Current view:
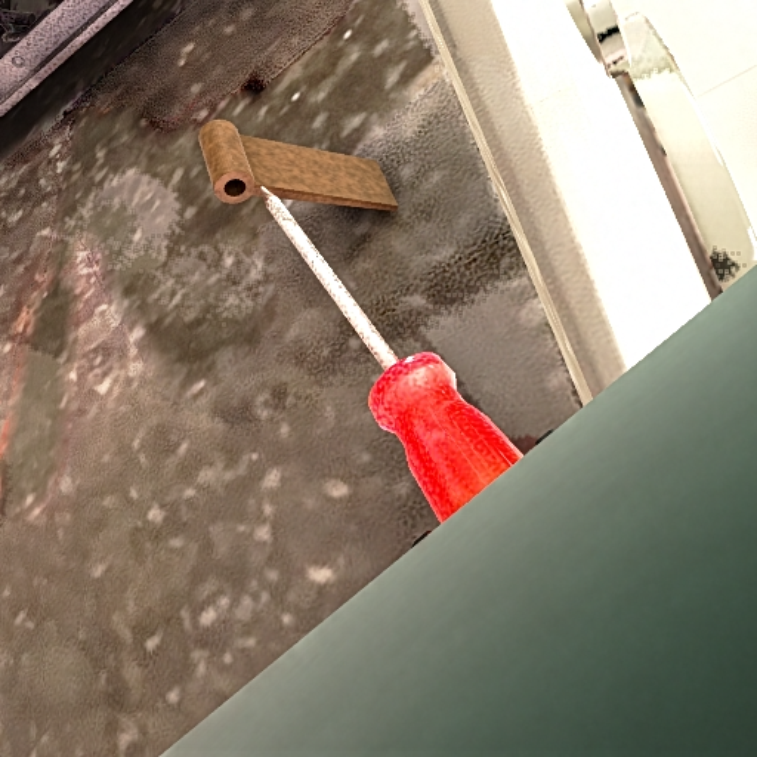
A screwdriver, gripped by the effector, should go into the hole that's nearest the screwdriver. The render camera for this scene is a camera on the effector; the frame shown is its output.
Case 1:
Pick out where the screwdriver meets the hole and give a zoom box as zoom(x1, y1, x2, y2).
zoom(200, 130, 350, 280)
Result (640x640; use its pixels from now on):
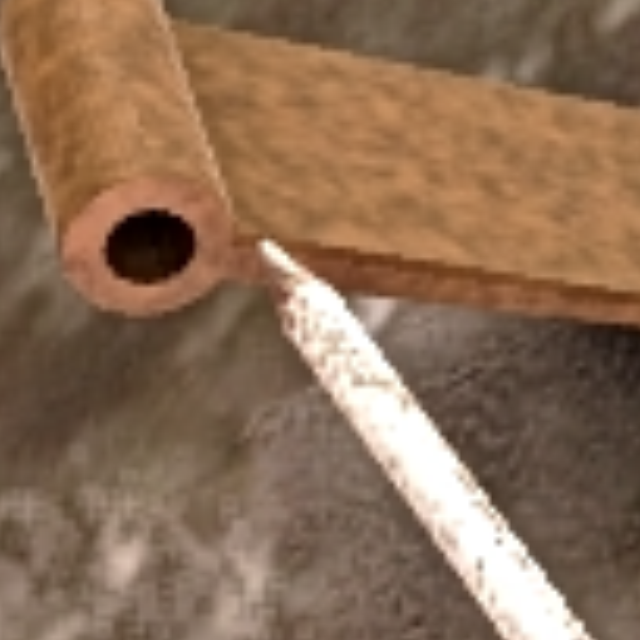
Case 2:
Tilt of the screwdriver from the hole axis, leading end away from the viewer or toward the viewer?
Away
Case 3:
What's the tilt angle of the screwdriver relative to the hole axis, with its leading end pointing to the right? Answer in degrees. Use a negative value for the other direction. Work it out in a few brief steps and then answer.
Leading end at [263, 248]
30 mm back along its center line: [432, 483]
If it were straight, that would be at [359, 528]
The difference has a component of 82.2 px to the right
At about 13.67 px/mm, that's 82.2 / 13.67 = 6.0 mm
Its back end leans asin(6.0 / 30) = 12° that way, so its leading end points to the left
So: -12
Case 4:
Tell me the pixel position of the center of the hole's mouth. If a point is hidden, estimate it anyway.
[150, 247]
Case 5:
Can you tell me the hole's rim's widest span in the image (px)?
94
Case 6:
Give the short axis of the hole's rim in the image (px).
72
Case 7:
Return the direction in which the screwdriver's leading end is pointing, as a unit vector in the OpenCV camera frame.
[-0.50, -0.71, 0.51]
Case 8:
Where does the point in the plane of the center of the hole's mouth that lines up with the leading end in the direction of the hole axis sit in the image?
[259, 236]
